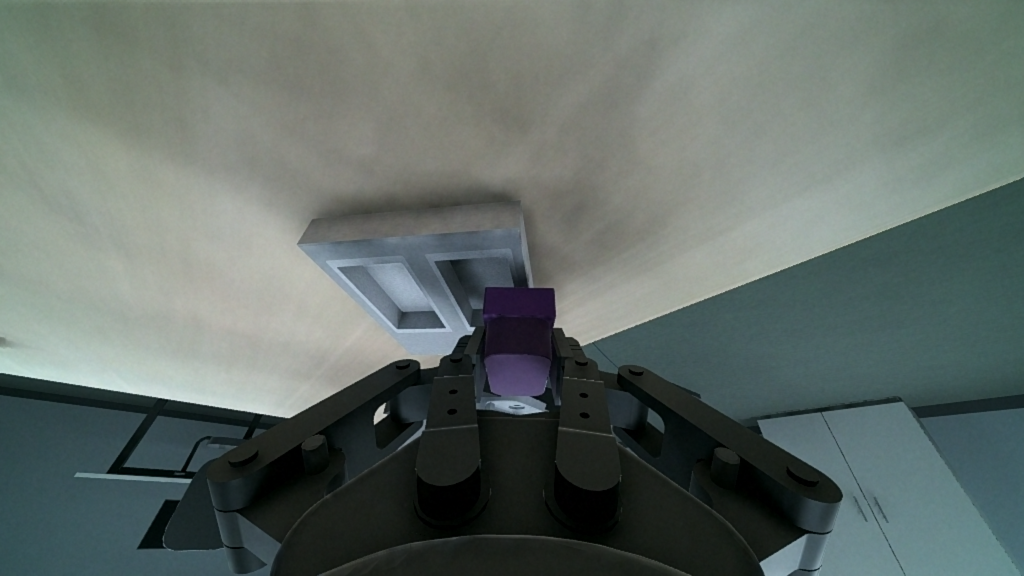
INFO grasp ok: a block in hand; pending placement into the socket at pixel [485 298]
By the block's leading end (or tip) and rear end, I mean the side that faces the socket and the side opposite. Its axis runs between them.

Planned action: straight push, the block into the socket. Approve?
No. Turn the block 8° counterclockwise, as seen from its rear end. Move the block 18.9 mm left and 6.5 mm toward the camera. Then slide it straight in.
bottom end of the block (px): (518, 320)
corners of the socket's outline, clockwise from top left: (433, 260), (506, 256), (523, 326), (470, 327)
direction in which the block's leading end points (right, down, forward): [0.03, -0.82, 0.57]
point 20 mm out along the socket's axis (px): (481, 331)
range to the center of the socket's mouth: 16.2 cm
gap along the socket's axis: 8.1 mm
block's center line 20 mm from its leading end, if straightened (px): (517, 355)
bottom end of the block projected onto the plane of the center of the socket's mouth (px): (519, 307)
